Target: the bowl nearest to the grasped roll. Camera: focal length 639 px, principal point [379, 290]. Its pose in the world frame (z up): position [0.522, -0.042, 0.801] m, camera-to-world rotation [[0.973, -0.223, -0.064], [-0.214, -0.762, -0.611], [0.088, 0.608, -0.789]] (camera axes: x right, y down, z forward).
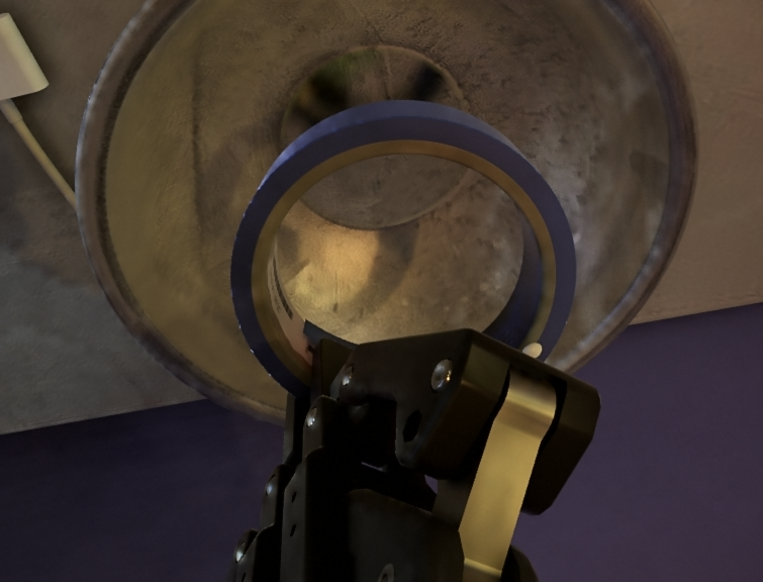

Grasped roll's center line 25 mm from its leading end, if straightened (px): [410, 308]
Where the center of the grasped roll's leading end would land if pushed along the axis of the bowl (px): [395, 233]
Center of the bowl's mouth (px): [396, 243]
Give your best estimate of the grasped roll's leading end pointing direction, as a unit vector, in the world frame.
[0.03, -0.22, -0.98]
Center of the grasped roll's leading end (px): [400, 257]
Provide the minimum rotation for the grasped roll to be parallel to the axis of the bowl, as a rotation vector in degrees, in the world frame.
[13, 2, 0]
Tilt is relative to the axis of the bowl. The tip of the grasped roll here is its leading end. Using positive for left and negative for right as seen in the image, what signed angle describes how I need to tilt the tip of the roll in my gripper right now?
2°
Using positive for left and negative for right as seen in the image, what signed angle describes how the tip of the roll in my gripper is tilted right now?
-2°
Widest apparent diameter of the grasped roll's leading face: 308 px
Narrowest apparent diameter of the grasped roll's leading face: 284 px
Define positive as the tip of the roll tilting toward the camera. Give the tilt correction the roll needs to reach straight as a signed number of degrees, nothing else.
12
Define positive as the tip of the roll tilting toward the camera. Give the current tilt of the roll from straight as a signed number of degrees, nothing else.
-12
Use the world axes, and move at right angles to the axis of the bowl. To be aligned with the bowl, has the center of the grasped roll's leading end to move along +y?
No
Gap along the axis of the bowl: 14 mm
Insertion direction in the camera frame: [-0.09, -0.61, 0.79]
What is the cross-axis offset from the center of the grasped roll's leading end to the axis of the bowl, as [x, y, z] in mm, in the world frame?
[-0.4, -3.8, 0.0]
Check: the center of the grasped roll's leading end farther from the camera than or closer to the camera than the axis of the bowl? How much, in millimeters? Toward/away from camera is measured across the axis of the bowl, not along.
Closer, 4 mm
